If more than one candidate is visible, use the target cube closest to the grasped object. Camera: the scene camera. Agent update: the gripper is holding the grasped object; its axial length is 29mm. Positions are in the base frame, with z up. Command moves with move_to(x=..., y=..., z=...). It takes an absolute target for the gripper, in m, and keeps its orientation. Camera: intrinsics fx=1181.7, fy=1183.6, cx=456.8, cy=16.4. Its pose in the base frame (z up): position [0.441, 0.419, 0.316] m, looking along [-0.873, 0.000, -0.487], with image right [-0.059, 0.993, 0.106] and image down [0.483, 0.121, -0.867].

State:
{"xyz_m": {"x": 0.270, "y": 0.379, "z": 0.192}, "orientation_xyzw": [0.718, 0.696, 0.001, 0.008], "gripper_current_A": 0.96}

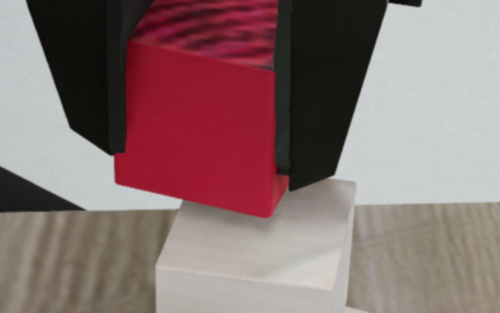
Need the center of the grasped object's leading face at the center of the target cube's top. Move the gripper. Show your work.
Now at {"x": 0.270, "y": 0.379, "z": 0.192}
Move by {"x": 0.011, "y": 0.010, "z": -0.005}
x: 0.270 + 0.011 = 0.281
y: 0.379 + 0.010 = 0.389
z: 0.192 - 0.005 = 0.187
Answer: move_to(x=0.281, y=0.389, z=0.187)
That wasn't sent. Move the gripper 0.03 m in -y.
move_to(x=0.270, y=0.349, z=0.192)
